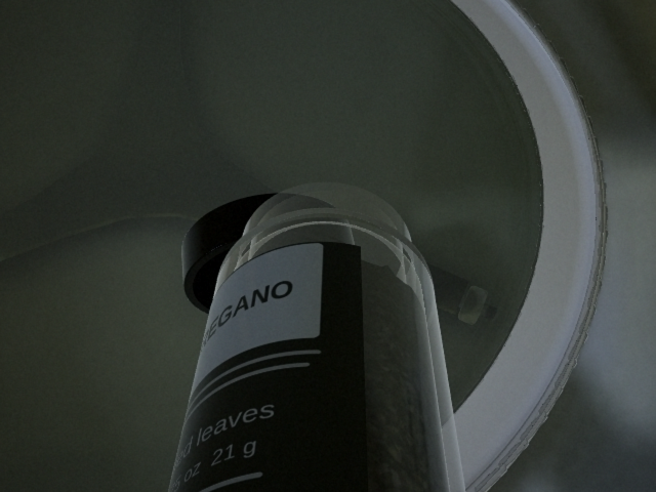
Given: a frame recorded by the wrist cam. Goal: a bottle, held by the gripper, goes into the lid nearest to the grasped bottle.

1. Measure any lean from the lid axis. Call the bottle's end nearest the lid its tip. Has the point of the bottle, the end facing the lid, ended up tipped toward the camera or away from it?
Away from it
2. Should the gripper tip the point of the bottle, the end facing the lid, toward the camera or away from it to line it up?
Toward the camera
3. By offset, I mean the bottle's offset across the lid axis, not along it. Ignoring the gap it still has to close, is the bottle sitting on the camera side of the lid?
Yes
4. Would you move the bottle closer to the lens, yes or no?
No
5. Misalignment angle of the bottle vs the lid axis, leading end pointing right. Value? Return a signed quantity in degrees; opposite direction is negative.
+9
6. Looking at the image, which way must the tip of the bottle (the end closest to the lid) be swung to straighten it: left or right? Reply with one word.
left
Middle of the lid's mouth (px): (273, 281)
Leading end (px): (326, 254)
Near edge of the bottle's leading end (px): (322, 181)
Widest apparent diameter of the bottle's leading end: 171 px
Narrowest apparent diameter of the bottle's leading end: 134 px
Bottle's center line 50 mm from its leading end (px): (319, 446)
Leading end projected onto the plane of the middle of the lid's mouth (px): (319, 220)
